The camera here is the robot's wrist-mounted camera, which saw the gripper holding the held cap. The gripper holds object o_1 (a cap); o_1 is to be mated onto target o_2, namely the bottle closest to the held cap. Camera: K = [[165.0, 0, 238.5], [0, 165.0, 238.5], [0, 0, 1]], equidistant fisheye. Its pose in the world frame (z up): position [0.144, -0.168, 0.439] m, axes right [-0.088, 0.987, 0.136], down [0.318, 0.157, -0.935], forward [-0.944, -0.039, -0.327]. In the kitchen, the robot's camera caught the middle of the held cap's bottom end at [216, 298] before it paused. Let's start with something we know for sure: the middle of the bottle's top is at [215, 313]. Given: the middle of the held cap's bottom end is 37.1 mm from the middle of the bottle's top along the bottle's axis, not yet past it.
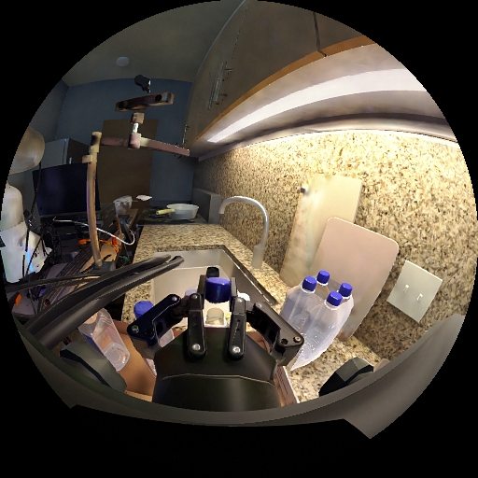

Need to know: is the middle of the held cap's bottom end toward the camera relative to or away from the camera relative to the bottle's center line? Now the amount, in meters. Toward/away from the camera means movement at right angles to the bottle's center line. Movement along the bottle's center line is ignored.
Toward, 0.011 m
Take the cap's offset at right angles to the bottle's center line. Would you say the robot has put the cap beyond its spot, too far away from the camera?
No
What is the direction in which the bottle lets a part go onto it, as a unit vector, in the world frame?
[0.00, 0.00, -1.00]
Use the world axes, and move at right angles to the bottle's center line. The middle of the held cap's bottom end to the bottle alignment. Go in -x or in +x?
-x
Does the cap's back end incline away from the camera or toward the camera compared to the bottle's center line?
Away
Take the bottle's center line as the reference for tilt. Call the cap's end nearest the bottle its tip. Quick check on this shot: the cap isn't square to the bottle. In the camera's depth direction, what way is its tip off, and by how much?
Toward the camera, 19°
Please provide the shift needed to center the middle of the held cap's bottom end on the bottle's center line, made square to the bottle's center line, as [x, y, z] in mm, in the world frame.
[-11.3, -1.6, 0.0]
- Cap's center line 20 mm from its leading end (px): [218, 281]
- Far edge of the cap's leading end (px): [217, 293]
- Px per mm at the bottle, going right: 0.8
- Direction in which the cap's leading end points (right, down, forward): [-0.11, 0.99, -0.01]
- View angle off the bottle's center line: 44°
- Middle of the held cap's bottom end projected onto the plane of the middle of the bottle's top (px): [215, 319]
